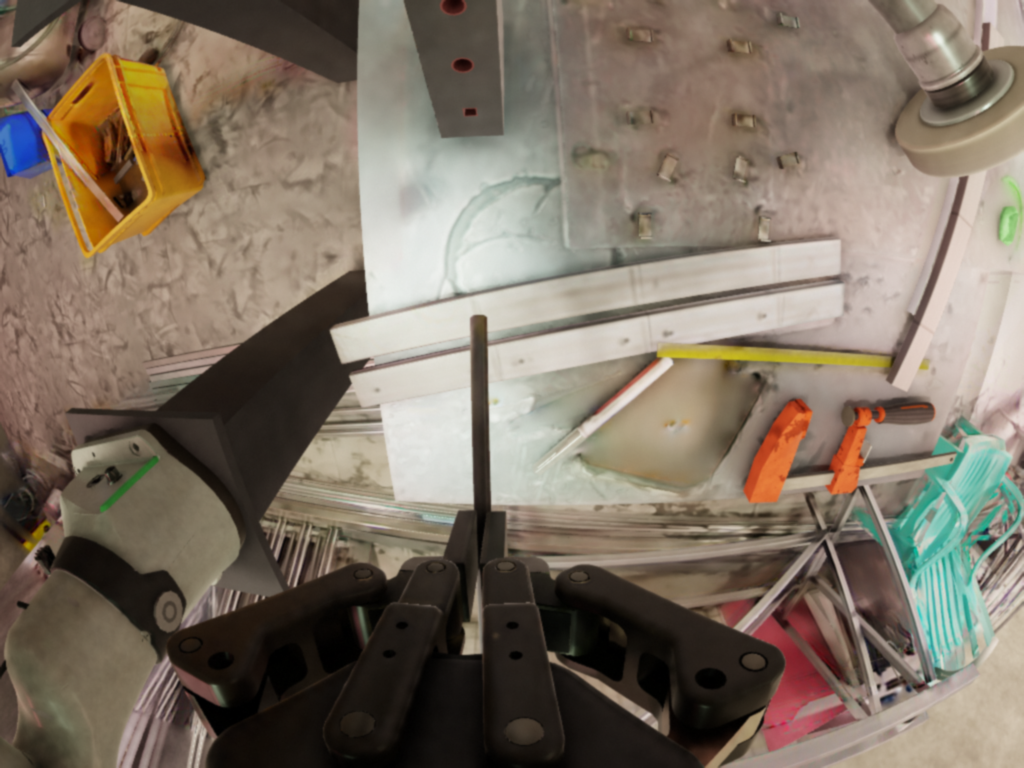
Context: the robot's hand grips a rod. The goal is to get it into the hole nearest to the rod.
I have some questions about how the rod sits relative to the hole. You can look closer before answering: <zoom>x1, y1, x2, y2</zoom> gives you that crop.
<zoom>230, 0, 730, 500</zoom>
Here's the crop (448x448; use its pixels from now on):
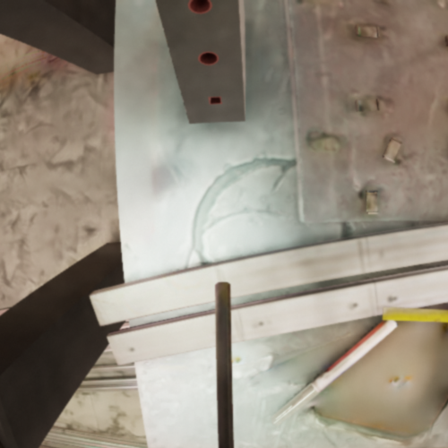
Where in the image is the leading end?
(222, 283)
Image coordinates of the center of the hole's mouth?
(208, 58)
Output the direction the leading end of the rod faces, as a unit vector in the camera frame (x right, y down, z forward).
[-0.02, -1.00, 0.05]
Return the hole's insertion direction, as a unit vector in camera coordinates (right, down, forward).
[-0.01, -1.00, 0.07]
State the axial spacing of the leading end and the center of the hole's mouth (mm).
112.2 mm
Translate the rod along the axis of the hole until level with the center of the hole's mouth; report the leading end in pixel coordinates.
(226, 62)
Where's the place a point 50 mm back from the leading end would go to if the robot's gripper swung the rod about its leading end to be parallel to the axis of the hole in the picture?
(223, 413)
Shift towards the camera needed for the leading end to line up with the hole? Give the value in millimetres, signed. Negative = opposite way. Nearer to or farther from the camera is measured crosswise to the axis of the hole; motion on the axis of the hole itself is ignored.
2.9
